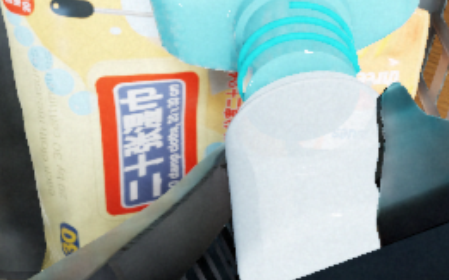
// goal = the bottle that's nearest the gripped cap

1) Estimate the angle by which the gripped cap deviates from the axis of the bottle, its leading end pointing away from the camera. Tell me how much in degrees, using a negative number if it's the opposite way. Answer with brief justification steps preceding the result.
Leading end at [306, 117]
30 mm back along its center line: [330, 254]
If it were straight, that would be at [321, 234]
The difference has a component of 24.5 px away from the camera
At about 3.76 px/mm, that's 24.5 / 3.76 = 6.5 mm
Its back end leans asin(6.5 / 30) = 13° that way, so its leading end points toward the camera
So: -13

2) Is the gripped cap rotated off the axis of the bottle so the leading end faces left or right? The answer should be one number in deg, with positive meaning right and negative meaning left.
-2

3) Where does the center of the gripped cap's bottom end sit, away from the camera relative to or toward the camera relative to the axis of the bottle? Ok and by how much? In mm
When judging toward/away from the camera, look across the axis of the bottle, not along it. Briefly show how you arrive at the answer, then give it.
Leading end at [306, 117], bottle at [303, 100]
Gap along the axis ≈ 8.4 mm
Pushed straight on, it lands at [302, 90]
Its miss has a component of 9.7 px toward the camera
Scale that way ≈ 3.44 px/mm
Offset = 9.7 / 3.44 = 2.8 mm
So: toward, 2.8 mm
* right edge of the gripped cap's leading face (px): [374, 103]
